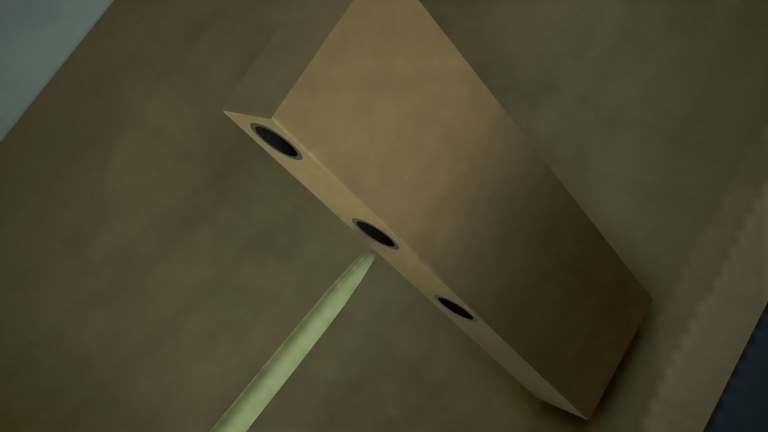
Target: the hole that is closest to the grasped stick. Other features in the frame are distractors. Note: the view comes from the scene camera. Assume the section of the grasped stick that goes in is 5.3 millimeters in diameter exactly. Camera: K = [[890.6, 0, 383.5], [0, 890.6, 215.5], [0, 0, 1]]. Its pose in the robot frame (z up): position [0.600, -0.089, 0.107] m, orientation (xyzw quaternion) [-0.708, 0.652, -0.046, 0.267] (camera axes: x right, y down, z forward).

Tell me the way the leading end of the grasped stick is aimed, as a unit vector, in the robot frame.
[0.89, -0.35, -0.30]
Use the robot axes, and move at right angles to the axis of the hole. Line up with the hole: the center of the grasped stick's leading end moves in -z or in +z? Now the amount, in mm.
+z, 2.5 mm
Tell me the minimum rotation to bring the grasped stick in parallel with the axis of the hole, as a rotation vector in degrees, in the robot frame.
[-7, -16, -3]
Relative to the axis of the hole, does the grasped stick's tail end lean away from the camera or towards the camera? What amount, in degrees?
Towards, 17°
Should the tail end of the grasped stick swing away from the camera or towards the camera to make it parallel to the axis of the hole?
Away
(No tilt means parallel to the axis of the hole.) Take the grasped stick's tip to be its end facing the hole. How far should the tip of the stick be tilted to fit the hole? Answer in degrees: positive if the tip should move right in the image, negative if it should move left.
-6°
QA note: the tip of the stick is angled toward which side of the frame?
Right
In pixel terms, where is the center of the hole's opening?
(375, 234)
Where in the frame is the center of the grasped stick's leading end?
(372, 251)
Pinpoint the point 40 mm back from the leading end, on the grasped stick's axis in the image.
(269, 379)
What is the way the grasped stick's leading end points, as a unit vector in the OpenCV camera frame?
[0.55, -0.66, 0.51]
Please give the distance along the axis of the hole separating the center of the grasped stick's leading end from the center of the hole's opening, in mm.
3.5 mm
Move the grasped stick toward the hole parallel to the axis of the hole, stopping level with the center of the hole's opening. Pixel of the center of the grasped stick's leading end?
(380, 239)
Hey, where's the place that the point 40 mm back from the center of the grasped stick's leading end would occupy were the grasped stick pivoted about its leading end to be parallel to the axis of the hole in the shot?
(279, 398)
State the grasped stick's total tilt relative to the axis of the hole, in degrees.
18°
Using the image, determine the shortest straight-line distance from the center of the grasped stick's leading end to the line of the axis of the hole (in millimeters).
2.6 mm
